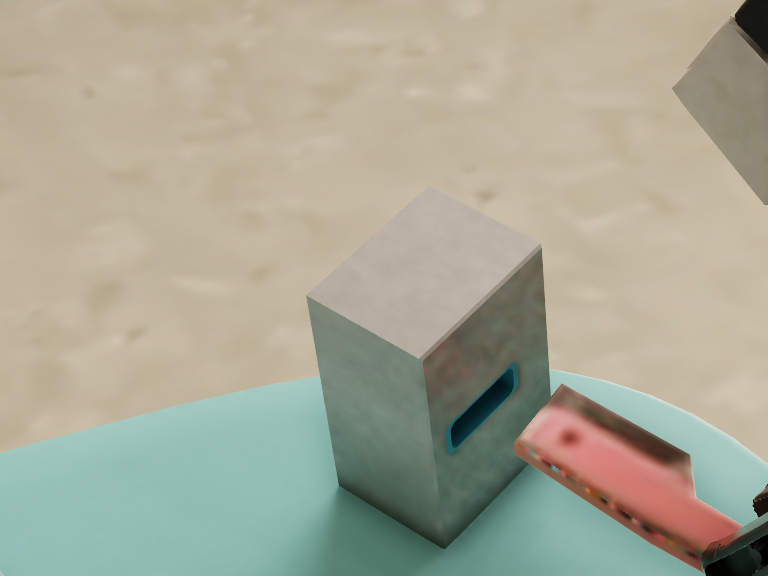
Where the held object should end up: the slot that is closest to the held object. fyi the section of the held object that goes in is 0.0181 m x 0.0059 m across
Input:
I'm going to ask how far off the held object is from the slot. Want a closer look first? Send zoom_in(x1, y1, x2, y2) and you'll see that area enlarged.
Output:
zoom_in(330, 176, 730, 576)
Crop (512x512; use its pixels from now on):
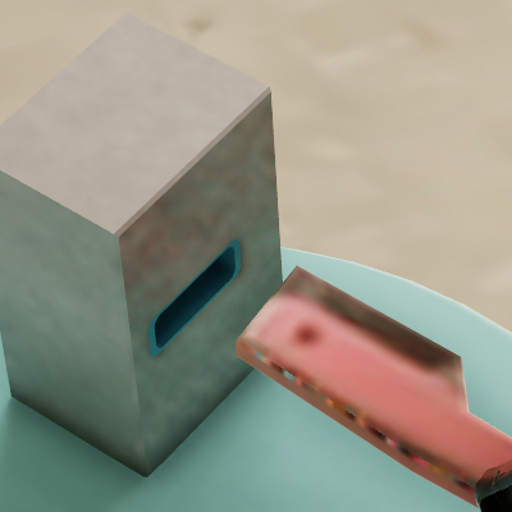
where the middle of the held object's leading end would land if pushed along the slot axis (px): (229, 288)

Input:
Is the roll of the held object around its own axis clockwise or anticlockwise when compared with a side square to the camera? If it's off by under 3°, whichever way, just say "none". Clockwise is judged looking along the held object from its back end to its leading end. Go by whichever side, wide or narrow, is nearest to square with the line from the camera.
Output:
clockwise

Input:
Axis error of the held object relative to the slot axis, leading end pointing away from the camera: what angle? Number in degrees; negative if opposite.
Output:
-4

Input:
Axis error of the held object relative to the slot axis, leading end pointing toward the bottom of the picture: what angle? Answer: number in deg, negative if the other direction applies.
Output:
-1
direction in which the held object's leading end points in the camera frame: [-0.78, -0.44, 0.44]
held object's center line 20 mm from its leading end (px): (370, 369)

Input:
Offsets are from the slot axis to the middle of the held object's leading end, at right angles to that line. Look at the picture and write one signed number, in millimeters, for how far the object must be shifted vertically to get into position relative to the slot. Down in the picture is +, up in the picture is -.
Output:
+4 mm

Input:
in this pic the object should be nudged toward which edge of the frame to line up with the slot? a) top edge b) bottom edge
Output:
b
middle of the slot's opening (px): (195, 297)
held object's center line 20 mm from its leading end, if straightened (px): (368, 366)

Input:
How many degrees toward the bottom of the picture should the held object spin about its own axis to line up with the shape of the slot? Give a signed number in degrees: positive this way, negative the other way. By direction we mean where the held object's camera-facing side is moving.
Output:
-1
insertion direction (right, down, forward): [-0.76, -0.42, 0.50]
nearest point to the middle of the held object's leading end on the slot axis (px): (230, 316)

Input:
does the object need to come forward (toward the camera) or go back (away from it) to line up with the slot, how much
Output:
forward, 9 mm
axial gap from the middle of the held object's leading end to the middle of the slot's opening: 7 mm
